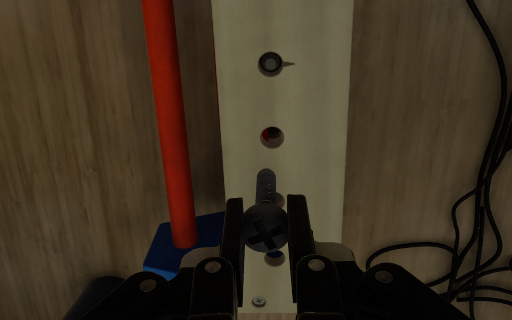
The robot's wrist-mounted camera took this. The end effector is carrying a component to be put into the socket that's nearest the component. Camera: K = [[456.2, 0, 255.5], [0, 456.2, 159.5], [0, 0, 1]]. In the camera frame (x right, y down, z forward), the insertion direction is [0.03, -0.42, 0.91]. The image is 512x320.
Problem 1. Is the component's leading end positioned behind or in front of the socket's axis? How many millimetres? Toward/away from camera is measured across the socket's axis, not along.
behind, 4.7 mm
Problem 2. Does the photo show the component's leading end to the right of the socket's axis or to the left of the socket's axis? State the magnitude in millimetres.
left, 2.7 mm
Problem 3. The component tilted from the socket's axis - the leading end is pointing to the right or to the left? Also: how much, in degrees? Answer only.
0°
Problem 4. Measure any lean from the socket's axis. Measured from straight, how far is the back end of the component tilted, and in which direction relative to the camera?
3°, away from the camera
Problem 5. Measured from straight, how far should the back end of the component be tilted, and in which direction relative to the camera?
3°, toward the camera
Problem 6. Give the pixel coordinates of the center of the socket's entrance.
(272, 137)
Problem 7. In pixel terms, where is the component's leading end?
(266, 172)
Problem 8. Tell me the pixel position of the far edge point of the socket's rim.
(272, 148)
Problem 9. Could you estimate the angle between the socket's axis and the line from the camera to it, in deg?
22°
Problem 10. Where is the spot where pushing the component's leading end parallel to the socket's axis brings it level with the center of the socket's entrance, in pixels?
(267, 145)
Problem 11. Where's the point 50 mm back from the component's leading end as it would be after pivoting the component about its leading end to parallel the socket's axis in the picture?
(264, 230)
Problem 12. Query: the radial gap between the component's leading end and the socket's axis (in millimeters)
5.5 mm
